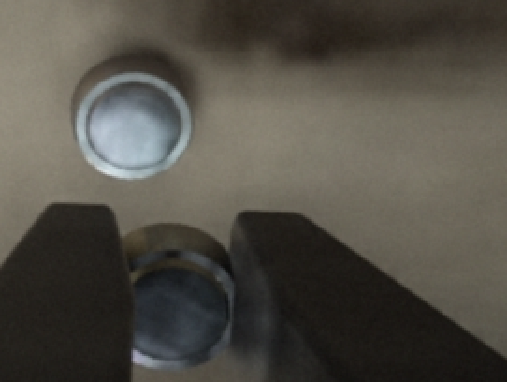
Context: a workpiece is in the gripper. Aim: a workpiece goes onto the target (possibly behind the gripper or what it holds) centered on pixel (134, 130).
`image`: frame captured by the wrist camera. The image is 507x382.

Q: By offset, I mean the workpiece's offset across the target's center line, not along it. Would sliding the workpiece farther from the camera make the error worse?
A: Yes
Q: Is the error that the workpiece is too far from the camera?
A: Yes
